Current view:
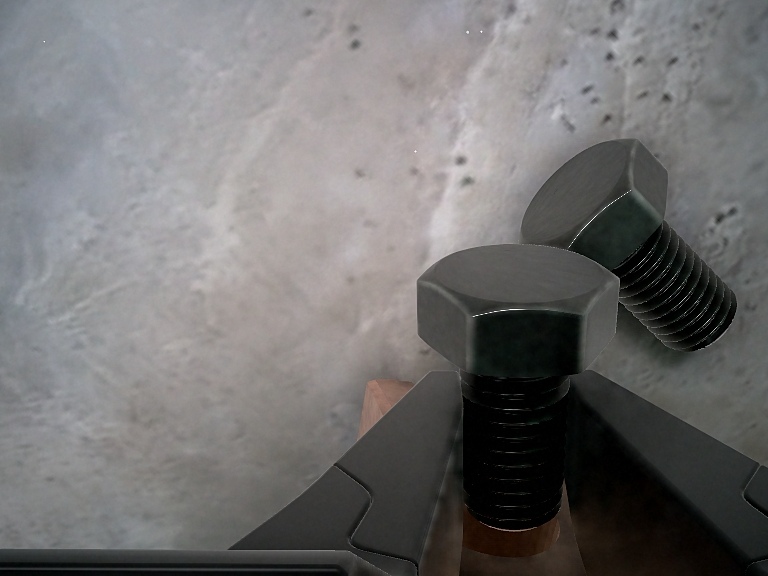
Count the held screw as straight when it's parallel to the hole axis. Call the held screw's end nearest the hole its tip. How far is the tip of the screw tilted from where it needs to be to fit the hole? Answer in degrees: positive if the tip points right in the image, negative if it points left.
+10°

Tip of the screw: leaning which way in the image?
Right

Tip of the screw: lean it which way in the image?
Left

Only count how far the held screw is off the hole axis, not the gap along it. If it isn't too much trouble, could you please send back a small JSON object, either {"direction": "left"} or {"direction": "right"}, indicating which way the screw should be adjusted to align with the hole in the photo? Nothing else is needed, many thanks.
{"direction": "left"}

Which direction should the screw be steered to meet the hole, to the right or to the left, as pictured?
It should be steered to the left.

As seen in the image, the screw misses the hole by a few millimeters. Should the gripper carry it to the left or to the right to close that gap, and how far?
To the left, 2.7 mm

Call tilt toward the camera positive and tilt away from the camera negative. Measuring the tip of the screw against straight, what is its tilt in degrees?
-6°

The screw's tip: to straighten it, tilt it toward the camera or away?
Toward, by 6°.

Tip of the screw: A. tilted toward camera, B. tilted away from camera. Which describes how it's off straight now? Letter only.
B
